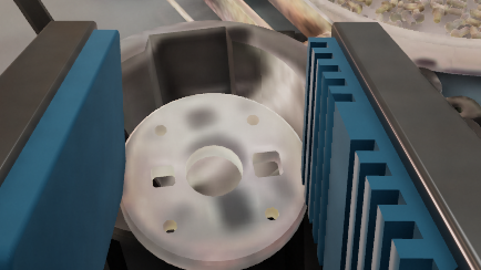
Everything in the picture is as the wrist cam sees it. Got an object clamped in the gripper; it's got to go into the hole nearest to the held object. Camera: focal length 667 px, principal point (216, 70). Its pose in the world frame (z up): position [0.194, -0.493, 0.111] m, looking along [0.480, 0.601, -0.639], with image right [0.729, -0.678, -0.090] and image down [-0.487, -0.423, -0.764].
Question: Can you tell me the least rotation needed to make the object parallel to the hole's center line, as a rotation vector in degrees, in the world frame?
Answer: [-12, 5, 0]

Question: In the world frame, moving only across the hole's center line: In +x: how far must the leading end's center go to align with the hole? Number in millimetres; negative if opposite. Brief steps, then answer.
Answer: Move right ≈ -1.7 mm, along [0.81, -0.59, 0.00]
Move away from the camera ≈ 20.1 mm, along [0.59, 0.81, 0.00]
x: -1.7 × 0.81 + 20.1 × 0.59 = 10.5 mm
Final answer: 10.5

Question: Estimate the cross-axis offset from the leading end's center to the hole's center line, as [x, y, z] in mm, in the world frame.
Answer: [10.4, 17.2, 0.0]

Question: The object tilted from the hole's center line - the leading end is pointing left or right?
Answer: Left

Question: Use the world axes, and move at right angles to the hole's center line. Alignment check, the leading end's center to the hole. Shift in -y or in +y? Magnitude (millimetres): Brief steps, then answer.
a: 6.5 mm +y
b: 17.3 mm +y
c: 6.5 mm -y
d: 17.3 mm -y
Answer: Move right ≈ -1.7 mm, along [0.81, -0.59, 0.00]
Move away from the camera ≈ 20.1 mm, along [0.59, 0.81, 0.00]
y: -1.7 × -0.59 + 20.1 × 0.81 = 17.3 mm
Final answer: b

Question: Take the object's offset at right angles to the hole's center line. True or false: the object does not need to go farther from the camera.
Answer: False

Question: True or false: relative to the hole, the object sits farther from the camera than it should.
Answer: False

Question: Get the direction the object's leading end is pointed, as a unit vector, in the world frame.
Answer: [0.08, 0.21, -0.97]

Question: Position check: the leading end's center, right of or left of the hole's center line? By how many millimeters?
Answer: Right, 1.7 mm

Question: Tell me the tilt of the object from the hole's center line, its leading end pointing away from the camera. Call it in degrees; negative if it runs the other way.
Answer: 13

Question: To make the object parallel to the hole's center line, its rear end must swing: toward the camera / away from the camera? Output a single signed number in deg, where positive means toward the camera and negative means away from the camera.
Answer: -13
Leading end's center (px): (213, 180)
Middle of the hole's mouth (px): (192, 109)
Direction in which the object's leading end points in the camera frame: [0.00, 0.62, 0.79]
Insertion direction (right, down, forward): [0.09, 0.76, 0.64]
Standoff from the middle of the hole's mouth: 5.1 mm
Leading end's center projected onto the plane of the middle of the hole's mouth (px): (217, 204)
